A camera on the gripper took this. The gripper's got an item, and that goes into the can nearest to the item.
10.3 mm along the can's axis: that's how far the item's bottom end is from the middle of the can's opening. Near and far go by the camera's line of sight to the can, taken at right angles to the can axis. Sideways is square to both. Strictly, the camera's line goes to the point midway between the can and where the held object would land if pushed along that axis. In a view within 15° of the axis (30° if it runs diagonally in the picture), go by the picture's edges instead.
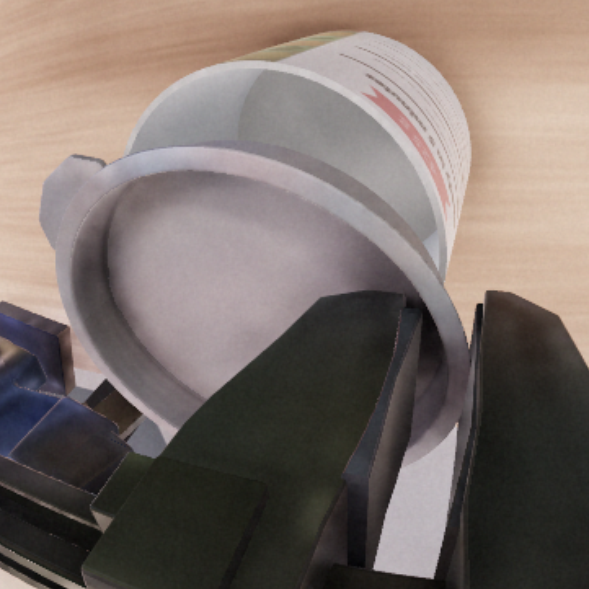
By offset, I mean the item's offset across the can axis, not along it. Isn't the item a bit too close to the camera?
No

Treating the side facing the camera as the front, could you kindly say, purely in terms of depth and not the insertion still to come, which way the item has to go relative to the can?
Toward the front

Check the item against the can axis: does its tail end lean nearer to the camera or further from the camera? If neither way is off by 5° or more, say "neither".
neither

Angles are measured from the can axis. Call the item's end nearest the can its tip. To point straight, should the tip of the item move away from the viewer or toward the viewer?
away

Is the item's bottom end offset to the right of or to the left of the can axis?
right

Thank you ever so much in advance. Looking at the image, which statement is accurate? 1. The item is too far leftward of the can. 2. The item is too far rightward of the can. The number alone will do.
2

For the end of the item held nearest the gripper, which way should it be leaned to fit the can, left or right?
left

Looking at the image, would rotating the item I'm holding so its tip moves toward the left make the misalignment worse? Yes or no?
Yes
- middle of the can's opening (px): [263, 244]
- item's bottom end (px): [264, 312]
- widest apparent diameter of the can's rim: 344 px
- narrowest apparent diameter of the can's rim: 279 px
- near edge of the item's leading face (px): [374, 188]
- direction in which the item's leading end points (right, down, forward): [0.21, -0.57, 0.80]
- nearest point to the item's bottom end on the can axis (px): [236, 274]
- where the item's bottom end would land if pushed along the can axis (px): [287, 279]
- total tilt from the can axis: 6.5°
